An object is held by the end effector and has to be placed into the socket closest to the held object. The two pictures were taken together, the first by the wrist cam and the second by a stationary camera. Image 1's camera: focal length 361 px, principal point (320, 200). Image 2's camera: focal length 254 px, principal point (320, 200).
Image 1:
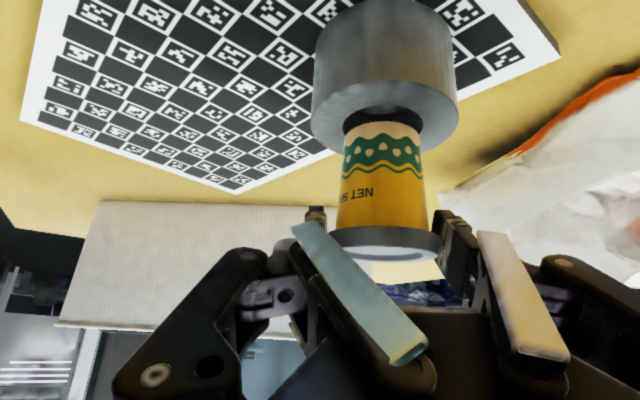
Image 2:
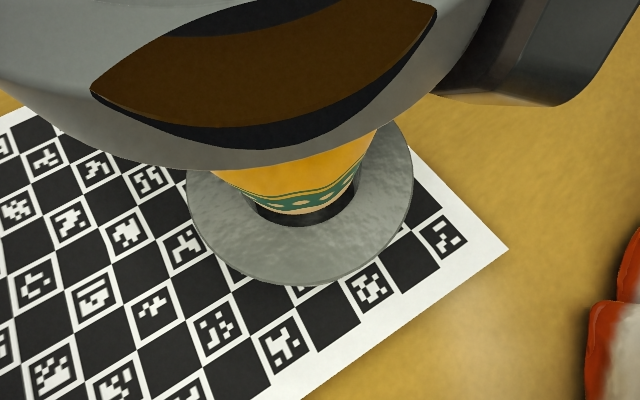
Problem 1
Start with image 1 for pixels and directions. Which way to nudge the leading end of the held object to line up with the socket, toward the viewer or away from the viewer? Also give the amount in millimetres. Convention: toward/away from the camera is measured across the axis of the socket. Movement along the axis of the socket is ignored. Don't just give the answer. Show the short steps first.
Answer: Image 1: leading end at (381, 138), socket at (382, 128)
Image 2: leading end at (296, 155), socket at (299, 165)
Let g be the gap along the axis, d the offset away from image 1's camera, and s the offset to the right in image 1
s ≈ -0.4 mm
In image 1 it looks 4.9 mm out along the axis: 0.85 g + 0.53 d = 4.9
In image 2 it looks 3.2 mm out along the axis: 0.46 g - 0.85 d - 0.26 s = 3.2
Solving: g = 6.0 mm, d = -0.4 mm
Answer: 0.4 mm away
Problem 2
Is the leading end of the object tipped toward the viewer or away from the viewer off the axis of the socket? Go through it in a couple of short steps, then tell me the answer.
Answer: If it were straight, the object would be seen about 60° from end-on
It's seen about 63° from end-on
Its rear end leans 63 - 60 = 3° away from the viewer, so its leading end points toward the viewer
Answer: Toward
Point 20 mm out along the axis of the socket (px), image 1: (382, 165)
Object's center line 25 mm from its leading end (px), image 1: (381, 187)
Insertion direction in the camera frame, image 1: [0.05, -0.94, 0.35]
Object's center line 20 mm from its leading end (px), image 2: (285, 114)
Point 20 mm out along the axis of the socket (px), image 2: (291, 127)
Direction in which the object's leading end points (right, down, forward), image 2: [0.02, 0.27, 0.96]
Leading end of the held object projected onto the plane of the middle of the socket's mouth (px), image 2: (298, 164)
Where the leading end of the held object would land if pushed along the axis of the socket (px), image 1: (381, 128)
